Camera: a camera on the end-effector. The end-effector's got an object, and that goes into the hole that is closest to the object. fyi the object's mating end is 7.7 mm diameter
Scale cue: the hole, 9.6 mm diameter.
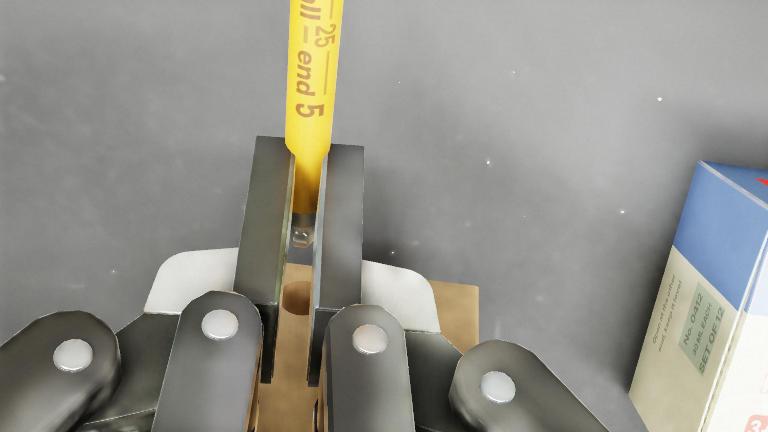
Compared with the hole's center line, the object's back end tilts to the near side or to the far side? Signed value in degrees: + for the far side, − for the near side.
-3
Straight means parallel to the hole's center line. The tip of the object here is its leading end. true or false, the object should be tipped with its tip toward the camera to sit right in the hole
true
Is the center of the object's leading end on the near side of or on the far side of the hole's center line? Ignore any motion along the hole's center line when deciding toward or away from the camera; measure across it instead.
near side
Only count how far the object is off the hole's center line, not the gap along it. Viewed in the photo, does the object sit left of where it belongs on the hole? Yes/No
Yes
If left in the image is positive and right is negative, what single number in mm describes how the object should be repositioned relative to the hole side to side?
-0.7 mm
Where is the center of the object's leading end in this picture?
(301, 240)
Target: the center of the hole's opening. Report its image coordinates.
(302, 297)
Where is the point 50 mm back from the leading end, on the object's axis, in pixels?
(314, 22)
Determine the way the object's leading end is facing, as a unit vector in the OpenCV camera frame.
[-0.11, 0.67, 0.74]
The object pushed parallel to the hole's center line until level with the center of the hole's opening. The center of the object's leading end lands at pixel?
(297, 312)
